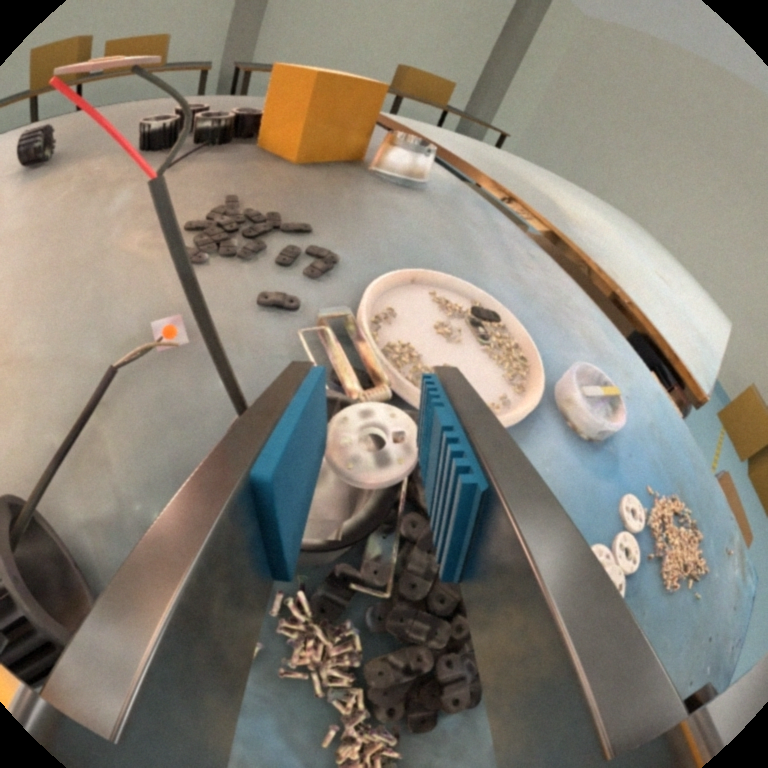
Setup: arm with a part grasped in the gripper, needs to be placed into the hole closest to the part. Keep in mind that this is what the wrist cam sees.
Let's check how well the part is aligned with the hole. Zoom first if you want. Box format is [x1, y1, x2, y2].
[160, 320, 530, 690]
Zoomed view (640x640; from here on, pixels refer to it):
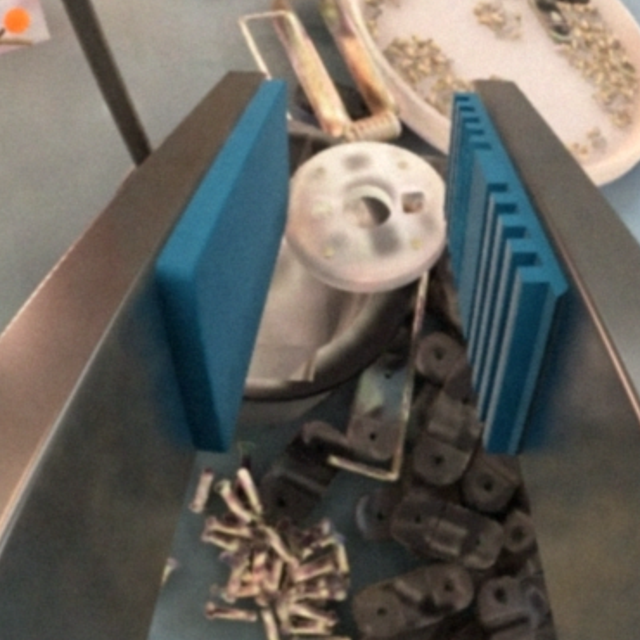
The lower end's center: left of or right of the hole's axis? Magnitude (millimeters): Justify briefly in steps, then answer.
Lower end at (366, 216), hole at (264, 242)
Gap along the axis ≈ 8.2 mm
Pushed straight in, it lands at (352, 238)
Its miss has a component of 78.4 px right
Scale that way ≈ 6.24 px/mm
Offset = 78.4 / 6.24 = 12.6 mm
Answer: right, 12.6 mm
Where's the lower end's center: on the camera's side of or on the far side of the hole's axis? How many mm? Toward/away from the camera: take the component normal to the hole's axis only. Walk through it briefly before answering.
Lower end at (366, 216), hole at (264, 242)
Gap along the axis ≈ 8.2 mm
Pushed straight in, it lands at (352, 238)
Its miss has a component of 41.5 px away from the camera
Scale that way ≈ 5.5 px/mm
Offset = 41.5 / 5.5 = 7.5 mm
Answer: far side, 7.5 mm
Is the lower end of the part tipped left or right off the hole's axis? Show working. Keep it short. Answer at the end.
Lower end at (366, 216)
10 mm back along its center line: (367, 178)
If it were straight, that would be at (386, 184)
The difference has a component of 19.8 px left
At about 7.17 px/mm, that's 19.8 / 7.17 = 2.8 mm
Its top leans asin(2.8 / 10) = 16° that way, so its lower end points right
Answer: right
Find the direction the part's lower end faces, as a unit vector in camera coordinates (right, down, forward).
[-0.04, 0.68, 0.74]
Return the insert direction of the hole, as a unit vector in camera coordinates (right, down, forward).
[-0.30, 0.59, 0.75]
